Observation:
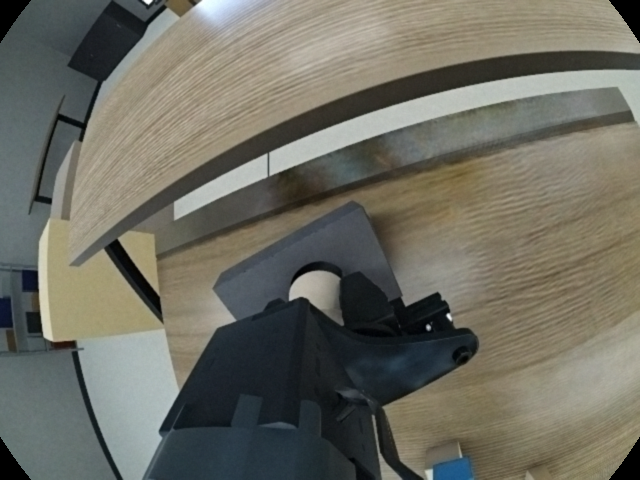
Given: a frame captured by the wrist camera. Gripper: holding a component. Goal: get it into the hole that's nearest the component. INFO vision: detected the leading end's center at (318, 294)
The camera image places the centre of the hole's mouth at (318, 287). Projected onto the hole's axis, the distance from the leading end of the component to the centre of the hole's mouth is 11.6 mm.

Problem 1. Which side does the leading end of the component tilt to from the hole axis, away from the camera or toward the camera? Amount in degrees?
Toward, 5°

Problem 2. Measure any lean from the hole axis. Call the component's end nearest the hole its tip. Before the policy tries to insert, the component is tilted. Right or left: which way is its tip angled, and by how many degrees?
Right, 6 degrees

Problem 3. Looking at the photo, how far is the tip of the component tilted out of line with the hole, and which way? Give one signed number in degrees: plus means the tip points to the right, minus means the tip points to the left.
6°

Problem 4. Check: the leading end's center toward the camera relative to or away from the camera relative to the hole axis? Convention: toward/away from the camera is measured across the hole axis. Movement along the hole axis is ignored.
Toward

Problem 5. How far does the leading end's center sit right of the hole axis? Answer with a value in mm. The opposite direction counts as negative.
-1.4

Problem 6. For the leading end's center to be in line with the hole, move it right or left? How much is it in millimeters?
Right, 1.4 mm

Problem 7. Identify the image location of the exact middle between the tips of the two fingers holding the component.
(320, 304)

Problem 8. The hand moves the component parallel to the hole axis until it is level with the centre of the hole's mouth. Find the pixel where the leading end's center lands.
(315, 284)
